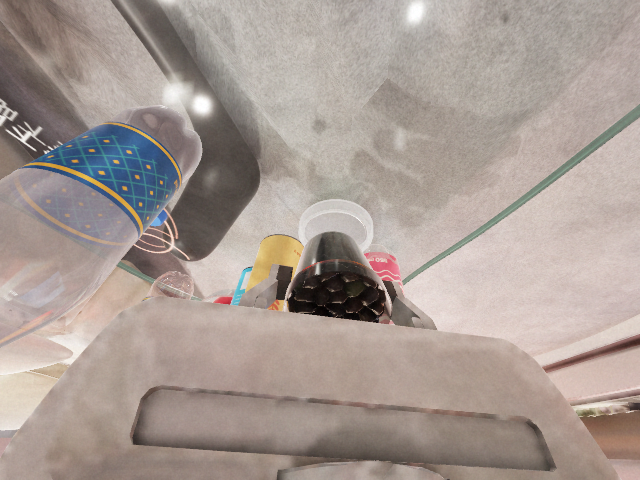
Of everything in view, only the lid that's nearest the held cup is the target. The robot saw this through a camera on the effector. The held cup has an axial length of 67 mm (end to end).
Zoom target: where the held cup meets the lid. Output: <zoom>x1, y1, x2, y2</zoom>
<zoom>230, 180, 460, 410</zoom>
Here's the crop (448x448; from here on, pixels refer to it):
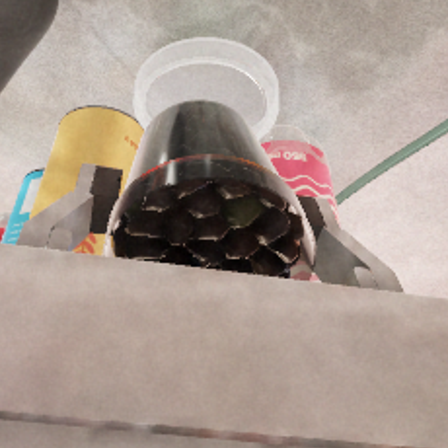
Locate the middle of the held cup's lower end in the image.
(197, 150)
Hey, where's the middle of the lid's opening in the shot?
(205, 111)
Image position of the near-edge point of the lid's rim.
(207, 63)
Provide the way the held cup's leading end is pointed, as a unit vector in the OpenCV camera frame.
[-0.01, -0.46, 0.89]
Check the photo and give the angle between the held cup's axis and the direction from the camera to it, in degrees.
31.8
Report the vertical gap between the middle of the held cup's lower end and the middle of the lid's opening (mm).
23.3
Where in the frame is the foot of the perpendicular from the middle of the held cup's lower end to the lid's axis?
(203, 149)
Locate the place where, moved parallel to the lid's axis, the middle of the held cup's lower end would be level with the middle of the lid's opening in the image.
(199, 111)
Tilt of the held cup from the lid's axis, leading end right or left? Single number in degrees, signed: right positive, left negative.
-4.5
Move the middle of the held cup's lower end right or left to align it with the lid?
right
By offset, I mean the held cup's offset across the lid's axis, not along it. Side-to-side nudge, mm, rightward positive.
2.7 mm
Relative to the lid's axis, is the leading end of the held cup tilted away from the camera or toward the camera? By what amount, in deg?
20.2° away
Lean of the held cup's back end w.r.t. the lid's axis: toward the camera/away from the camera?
toward
